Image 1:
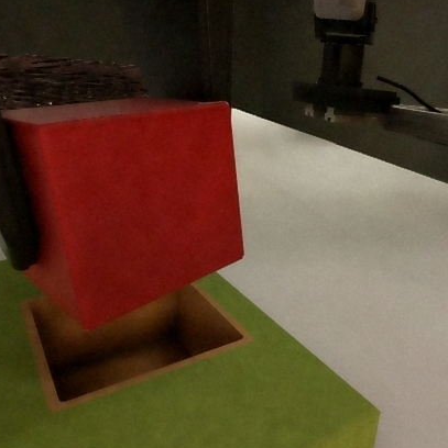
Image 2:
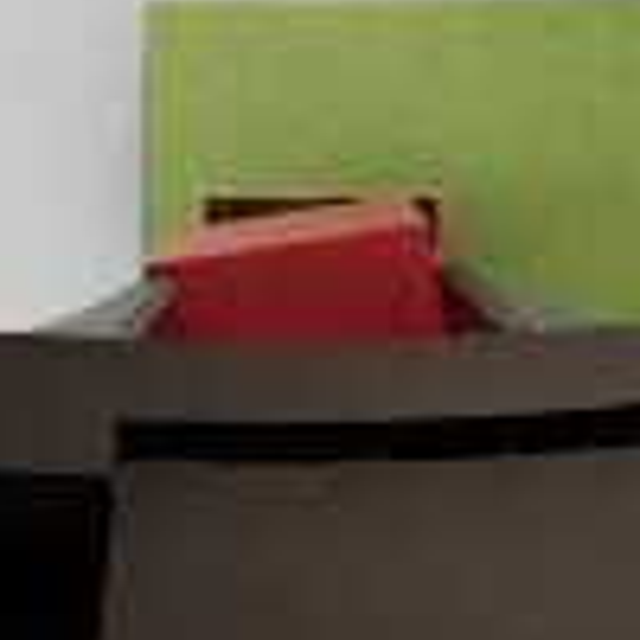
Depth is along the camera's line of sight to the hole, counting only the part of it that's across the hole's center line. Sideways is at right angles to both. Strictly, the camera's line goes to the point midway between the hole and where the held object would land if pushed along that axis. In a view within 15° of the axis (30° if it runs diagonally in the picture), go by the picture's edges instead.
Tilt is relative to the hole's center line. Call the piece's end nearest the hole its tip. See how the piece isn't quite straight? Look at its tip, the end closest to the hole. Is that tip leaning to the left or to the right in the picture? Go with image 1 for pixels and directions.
Right

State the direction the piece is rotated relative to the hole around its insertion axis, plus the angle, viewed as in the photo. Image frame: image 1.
counterclockwise, 10°

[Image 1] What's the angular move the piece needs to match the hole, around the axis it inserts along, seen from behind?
10 degrees clockwise
